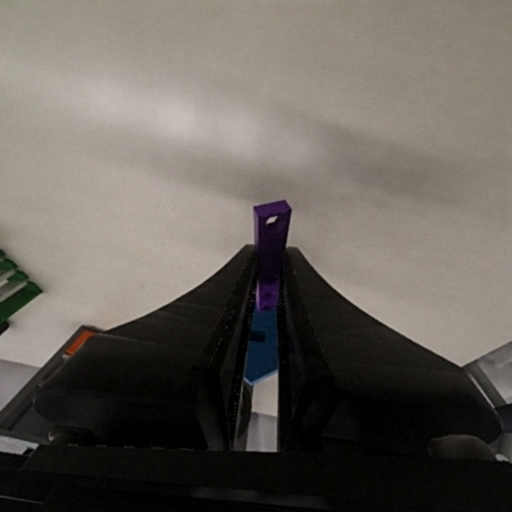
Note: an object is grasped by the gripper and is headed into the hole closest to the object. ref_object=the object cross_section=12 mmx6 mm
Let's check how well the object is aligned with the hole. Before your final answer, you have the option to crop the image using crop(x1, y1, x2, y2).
crop(210, 240, 330, 360)
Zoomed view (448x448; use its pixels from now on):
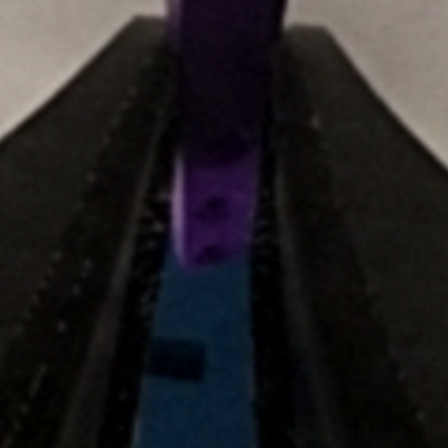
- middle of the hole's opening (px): (170, 358)
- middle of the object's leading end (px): (209, 250)
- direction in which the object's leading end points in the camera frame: [0.02, 0.60, 0.80]
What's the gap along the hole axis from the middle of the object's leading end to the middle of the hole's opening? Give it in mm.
Unclear at this size: probably 19 to 36 mm. A closer look would help.
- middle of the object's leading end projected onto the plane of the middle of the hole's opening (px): (208, 314)
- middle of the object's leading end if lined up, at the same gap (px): (164, 299)
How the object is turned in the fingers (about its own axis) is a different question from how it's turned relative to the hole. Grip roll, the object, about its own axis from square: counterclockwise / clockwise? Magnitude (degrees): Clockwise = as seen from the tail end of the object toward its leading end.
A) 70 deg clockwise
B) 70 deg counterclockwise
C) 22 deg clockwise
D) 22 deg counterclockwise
D
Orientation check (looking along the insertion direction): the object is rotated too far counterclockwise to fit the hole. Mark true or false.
True
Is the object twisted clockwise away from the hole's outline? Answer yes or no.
No
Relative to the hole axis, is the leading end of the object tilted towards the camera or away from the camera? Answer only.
away
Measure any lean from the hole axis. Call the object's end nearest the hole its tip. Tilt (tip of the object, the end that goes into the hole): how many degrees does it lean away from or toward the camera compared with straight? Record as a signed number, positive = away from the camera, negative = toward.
2°
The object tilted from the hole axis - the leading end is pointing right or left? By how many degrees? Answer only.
1 deg left
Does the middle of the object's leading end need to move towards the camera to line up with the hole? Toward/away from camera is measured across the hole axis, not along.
yes
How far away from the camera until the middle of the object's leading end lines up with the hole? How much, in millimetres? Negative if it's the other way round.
-8.9
